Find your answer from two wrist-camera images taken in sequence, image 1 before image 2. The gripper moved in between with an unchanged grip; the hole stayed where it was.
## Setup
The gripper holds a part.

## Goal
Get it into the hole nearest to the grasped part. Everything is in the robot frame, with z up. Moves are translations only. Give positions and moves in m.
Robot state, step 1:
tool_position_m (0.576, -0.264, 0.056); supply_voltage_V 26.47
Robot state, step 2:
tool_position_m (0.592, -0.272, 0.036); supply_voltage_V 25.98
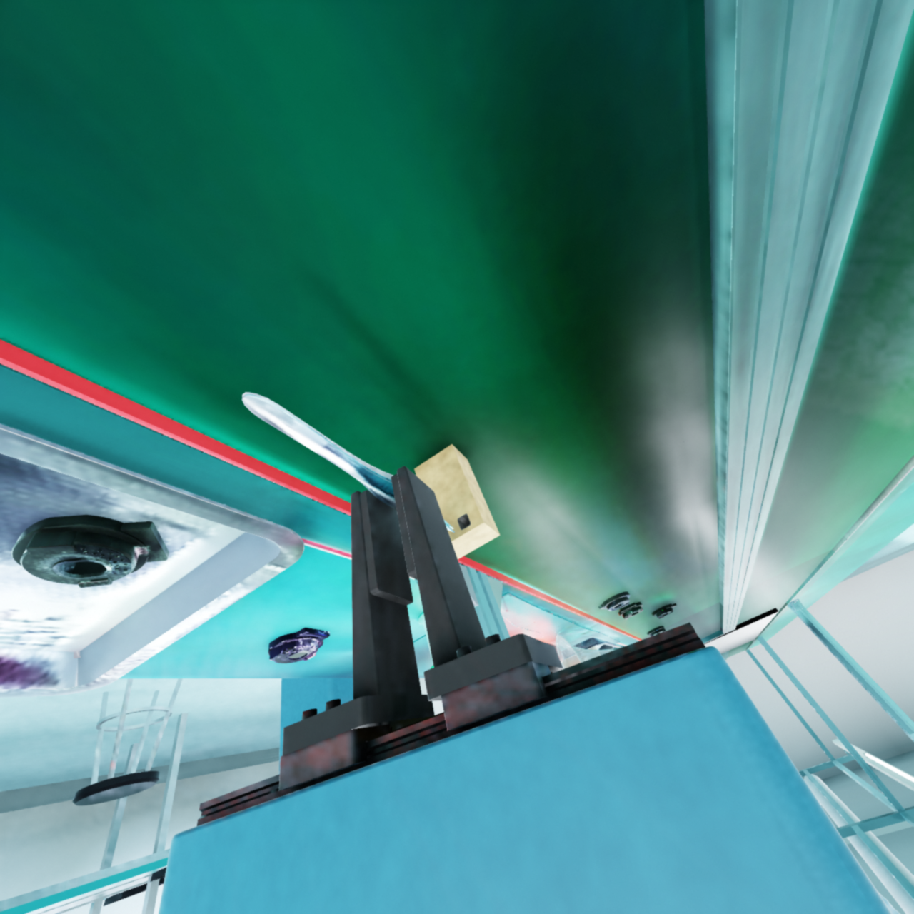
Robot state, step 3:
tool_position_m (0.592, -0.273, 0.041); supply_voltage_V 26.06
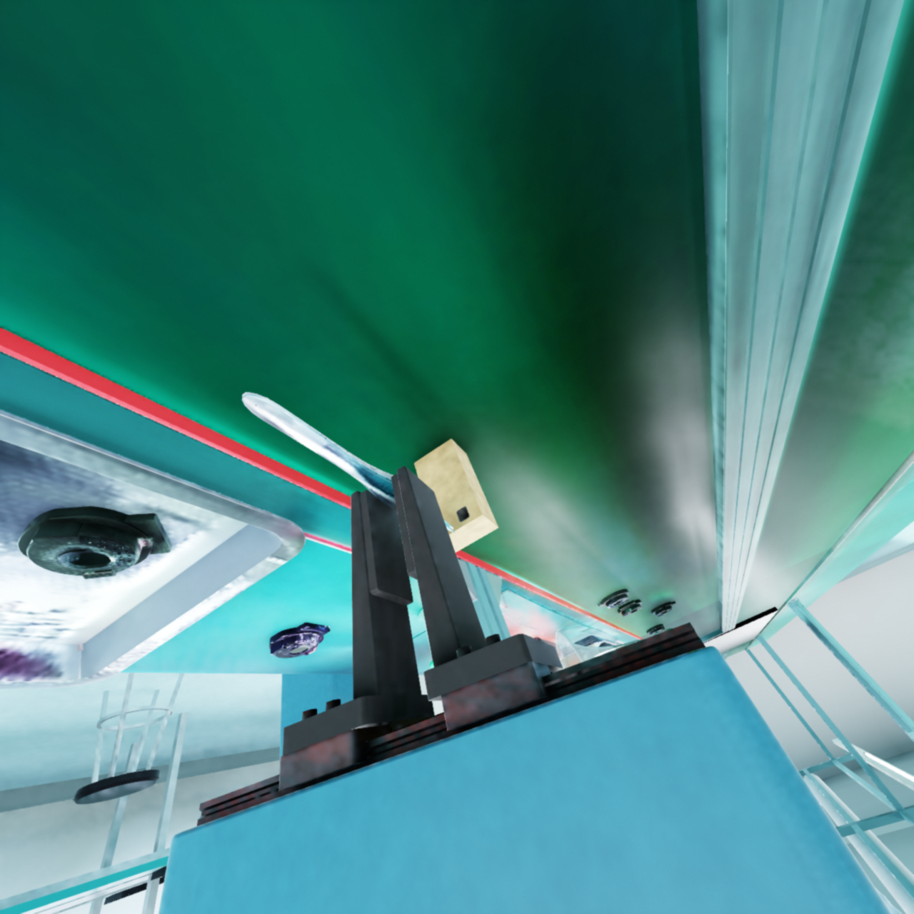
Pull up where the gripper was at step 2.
(0.592, -0.272, 0.036)
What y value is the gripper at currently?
-0.273
